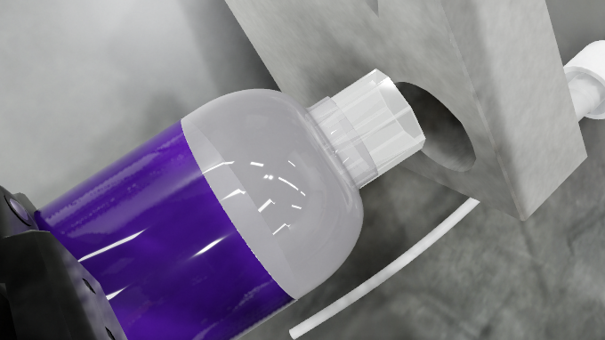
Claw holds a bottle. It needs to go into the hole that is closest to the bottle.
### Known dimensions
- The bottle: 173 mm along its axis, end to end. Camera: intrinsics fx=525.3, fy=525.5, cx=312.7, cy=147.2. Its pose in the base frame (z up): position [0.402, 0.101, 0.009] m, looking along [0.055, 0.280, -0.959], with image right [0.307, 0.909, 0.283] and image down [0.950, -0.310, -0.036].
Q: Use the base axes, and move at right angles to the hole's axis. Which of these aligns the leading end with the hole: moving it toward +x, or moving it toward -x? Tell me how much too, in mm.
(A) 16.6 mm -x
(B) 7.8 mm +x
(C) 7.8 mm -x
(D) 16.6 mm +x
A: B

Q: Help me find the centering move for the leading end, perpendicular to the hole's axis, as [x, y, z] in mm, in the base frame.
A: [7.8, 3.0, 0.7]

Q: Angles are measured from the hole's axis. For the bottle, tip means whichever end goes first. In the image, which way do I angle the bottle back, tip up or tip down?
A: Tip up

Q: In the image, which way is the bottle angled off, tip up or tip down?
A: Tip down

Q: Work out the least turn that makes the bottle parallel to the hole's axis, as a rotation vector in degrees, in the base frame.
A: [-12, -4, 6]

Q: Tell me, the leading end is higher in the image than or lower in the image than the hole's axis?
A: Higher

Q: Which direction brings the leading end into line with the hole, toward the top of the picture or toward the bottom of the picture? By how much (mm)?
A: 8.2 mm down

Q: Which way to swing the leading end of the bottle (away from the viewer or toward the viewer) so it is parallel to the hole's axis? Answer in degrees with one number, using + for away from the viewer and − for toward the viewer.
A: 11
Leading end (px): (397, 107)
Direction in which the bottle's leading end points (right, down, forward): [0.84, -0.54, 0.04]
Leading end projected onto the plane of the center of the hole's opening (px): (407, 99)
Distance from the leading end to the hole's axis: 8.3 mm
